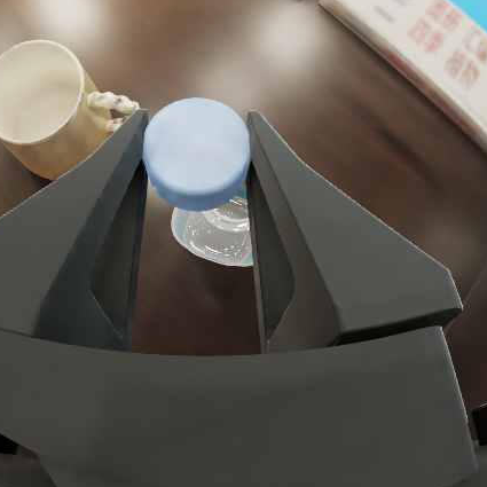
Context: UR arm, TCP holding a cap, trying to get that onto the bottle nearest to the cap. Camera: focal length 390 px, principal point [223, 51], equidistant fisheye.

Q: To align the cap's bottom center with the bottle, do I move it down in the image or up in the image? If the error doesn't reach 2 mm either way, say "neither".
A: neither
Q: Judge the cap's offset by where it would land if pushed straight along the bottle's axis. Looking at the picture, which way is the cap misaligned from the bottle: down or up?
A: Down
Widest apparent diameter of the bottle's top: 68 px
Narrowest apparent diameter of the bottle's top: 64 px
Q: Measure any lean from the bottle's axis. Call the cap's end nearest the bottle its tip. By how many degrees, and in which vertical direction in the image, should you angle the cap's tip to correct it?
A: 7° up
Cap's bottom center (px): [197, 164]
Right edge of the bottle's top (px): [272, 187]
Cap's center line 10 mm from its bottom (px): [196, 151]
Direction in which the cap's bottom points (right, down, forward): [-0.05, 0.63, 0.77]
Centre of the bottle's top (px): [238, 187]
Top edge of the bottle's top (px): [238, 155]
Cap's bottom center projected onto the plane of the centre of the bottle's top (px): [198, 189]
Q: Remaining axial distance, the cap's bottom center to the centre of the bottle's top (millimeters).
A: Hard to tell from nearly end-on: roughly 33 to 50 mm. A side view would help.
